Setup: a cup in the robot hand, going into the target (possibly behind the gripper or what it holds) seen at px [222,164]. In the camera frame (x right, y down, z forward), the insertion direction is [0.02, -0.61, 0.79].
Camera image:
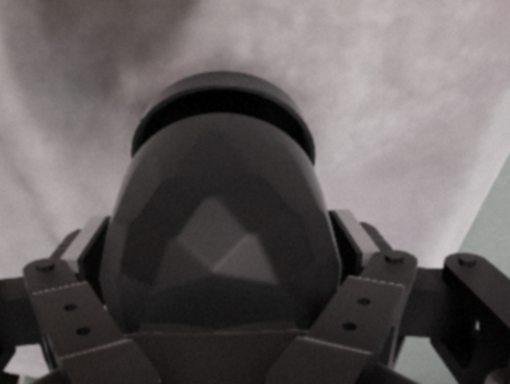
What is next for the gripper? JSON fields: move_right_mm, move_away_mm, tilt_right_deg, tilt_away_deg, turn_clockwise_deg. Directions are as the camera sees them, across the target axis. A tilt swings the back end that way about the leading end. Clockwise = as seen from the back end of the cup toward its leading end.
{"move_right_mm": 0.3, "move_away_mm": 9.0, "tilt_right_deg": -1, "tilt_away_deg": 15, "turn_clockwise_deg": 0}
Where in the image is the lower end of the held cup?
(220, 207)
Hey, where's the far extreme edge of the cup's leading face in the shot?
(218, 283)
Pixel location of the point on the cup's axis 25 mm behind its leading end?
(220, 247)
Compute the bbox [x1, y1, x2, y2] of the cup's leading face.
[121, 112, 319, 282]
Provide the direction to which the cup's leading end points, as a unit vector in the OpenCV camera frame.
[0.00, -0.38, 0.92]
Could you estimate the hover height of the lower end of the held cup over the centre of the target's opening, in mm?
35
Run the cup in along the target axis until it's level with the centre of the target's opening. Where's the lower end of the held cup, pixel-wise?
(222, 148)
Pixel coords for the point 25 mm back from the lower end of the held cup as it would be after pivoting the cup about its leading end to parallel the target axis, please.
(218, 261)
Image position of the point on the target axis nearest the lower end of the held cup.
(220, 223)
